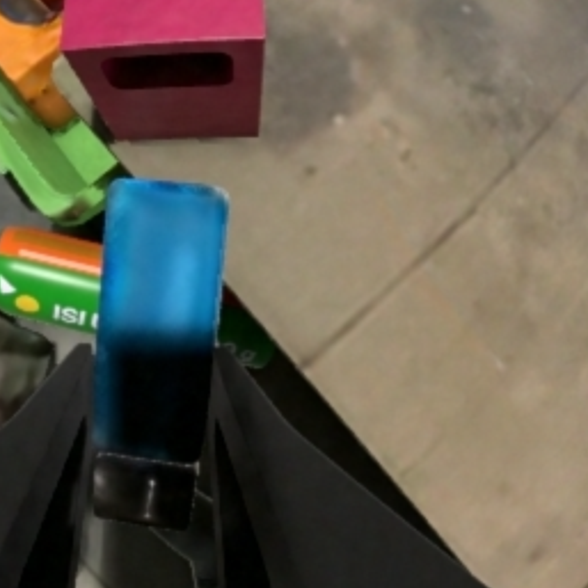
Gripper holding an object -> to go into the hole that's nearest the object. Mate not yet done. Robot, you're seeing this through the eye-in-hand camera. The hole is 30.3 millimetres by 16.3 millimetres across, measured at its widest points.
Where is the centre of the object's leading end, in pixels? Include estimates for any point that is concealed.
[170, 182]
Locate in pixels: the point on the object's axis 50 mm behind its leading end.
[149, 413]
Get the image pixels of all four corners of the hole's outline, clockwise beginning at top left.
[96, 58], [233, 51], [234, 85], [112, 90]
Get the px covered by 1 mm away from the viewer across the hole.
2.0
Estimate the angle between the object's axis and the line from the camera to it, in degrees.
86 deg
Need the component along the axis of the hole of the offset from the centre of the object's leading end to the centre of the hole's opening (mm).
28 mm
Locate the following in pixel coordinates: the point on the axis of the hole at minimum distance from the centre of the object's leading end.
[166, 187]
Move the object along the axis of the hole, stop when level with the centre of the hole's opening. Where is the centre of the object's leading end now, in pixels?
[172, 64]
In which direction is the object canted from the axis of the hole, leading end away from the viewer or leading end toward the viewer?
Toward
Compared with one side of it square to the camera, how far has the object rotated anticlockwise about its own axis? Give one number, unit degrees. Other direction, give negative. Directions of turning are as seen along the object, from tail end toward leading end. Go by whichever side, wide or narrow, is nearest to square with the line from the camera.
7
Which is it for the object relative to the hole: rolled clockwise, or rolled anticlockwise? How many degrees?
Clockwise, 1 deg
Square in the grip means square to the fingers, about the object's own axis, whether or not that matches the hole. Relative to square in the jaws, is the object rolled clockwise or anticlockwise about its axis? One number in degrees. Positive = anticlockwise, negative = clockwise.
8
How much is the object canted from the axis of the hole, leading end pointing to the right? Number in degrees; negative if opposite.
4
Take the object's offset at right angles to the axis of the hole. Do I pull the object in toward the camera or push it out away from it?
Push it out away from the camera, 4 mm.
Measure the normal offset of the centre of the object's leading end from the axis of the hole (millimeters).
4 mm
